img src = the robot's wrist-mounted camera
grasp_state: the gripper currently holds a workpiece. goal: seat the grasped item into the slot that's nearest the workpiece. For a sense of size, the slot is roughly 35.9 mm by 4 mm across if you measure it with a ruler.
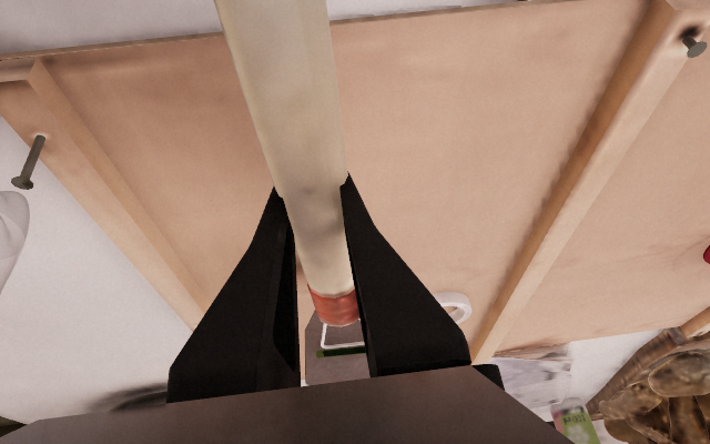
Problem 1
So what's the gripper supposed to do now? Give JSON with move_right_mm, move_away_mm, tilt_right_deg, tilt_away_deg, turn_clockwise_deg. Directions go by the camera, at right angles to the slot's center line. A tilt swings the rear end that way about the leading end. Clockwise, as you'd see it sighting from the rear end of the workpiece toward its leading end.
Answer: {"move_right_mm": 0.4, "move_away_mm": -0.8, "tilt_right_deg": 1, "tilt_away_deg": 0, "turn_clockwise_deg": 1}

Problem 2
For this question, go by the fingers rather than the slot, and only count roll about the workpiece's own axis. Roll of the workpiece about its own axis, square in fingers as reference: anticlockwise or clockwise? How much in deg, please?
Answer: 1.0 degrees clockwise
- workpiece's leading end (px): (348,345)
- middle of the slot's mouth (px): (350,351)
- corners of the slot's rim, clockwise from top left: (322,350), (378,345), (379,351), (322,356)
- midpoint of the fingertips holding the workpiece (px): (313,186)
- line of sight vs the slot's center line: 19.4 degrees
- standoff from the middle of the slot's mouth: 0.8 cm
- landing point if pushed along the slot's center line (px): (349,349)
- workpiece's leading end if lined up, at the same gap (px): (349,346)
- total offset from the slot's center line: 0.1 cm
